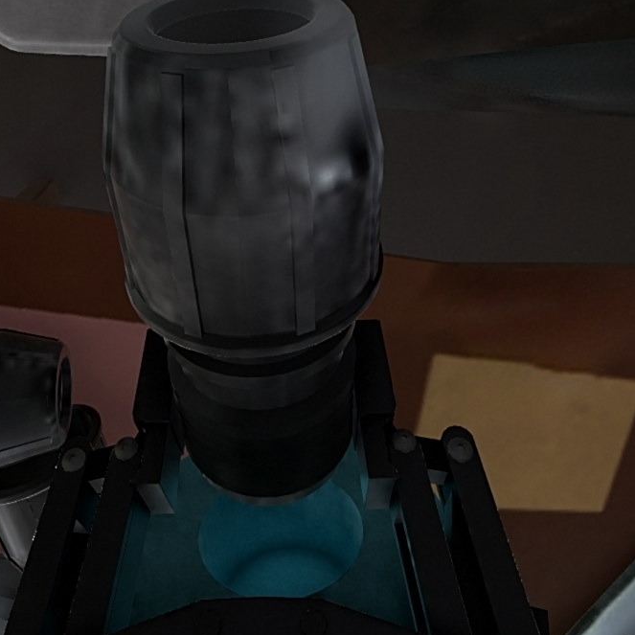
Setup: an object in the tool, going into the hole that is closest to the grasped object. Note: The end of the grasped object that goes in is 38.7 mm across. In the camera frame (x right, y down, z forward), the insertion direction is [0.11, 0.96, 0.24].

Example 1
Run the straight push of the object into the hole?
Not yet. Tilt the object's tail end 20° to the far side, pivoting on its leading end. Shift the object 1 mm to the far side. Then guide it straight in.
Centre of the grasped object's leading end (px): (268, 429)
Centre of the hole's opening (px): (279, 527)
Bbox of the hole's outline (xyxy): [198, 470, 363, 600]
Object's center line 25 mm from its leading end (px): (261, 356)
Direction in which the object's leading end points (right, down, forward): [0.07, 0.83, 0.56]
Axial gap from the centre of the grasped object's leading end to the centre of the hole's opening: 28 mm
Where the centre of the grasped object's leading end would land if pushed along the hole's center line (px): (280, 529)
